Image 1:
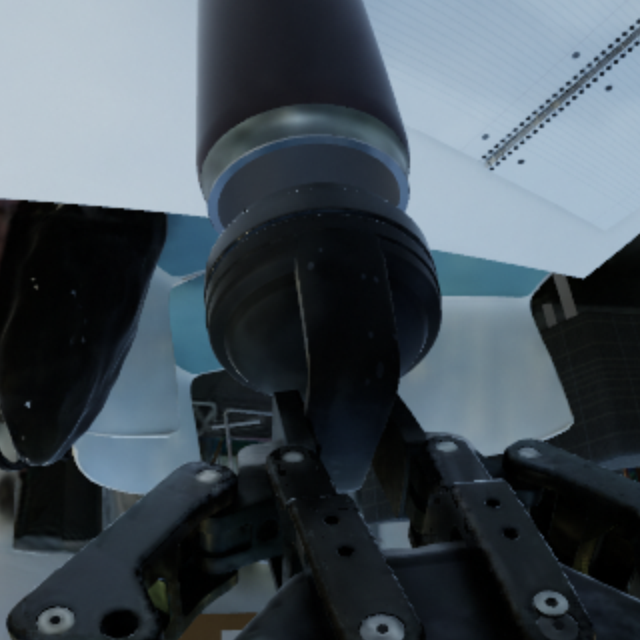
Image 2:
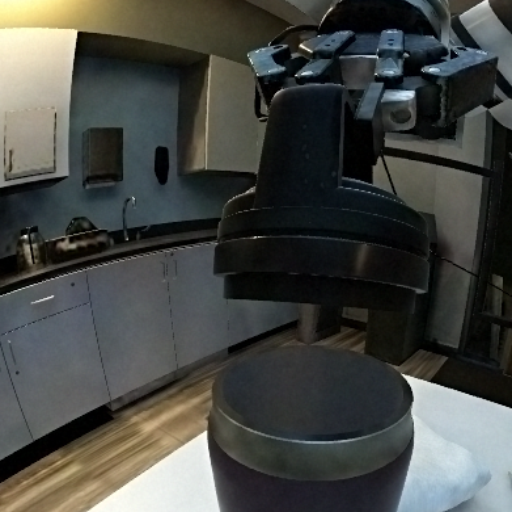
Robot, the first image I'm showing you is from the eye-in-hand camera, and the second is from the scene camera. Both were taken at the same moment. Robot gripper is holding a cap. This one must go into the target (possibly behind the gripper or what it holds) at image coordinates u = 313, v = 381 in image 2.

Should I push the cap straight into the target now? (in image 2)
No. Swing the cap's tail end 14.1 degrees nearer to the camera, pivoting on its leading end. Move the cap 0.7 mm to the left and 5.5 mm nearer to the camera. Then guide it straight in.

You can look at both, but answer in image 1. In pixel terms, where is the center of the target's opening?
(309, 207)

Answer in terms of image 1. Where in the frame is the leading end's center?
(317, 264)

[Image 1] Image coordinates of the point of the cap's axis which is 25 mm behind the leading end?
(324, 317)

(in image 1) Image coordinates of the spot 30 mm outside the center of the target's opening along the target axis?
(318, 273)

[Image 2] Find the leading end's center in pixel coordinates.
(318, 303)

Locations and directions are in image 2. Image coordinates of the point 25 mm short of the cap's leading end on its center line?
(323, 236)

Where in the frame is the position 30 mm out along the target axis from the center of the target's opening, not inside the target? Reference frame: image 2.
(316, 306)

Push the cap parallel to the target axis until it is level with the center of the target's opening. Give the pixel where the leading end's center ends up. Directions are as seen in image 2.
(315, 375)

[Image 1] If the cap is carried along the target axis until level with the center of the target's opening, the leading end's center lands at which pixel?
(308, 198)
